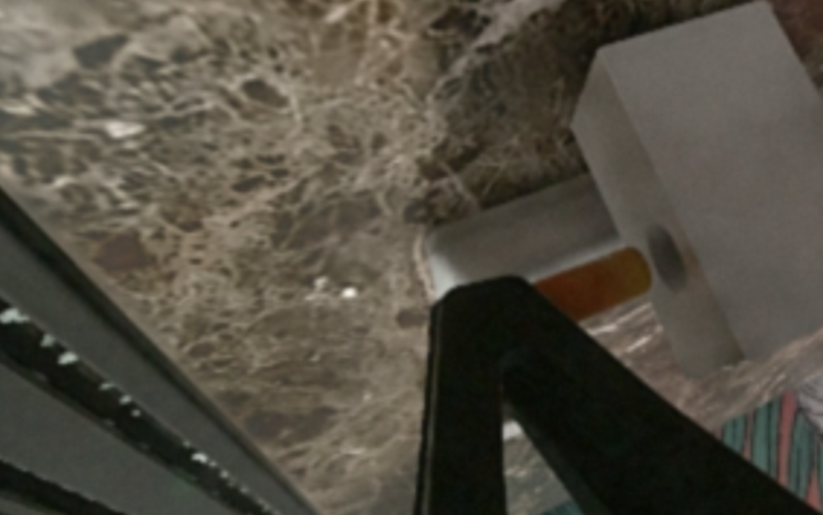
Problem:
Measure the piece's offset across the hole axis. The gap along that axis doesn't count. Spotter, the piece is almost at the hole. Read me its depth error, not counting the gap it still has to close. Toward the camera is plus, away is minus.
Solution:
-10.3 mm
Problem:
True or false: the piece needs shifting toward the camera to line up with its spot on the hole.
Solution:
True
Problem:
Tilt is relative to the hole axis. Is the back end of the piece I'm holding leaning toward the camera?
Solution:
Yes.
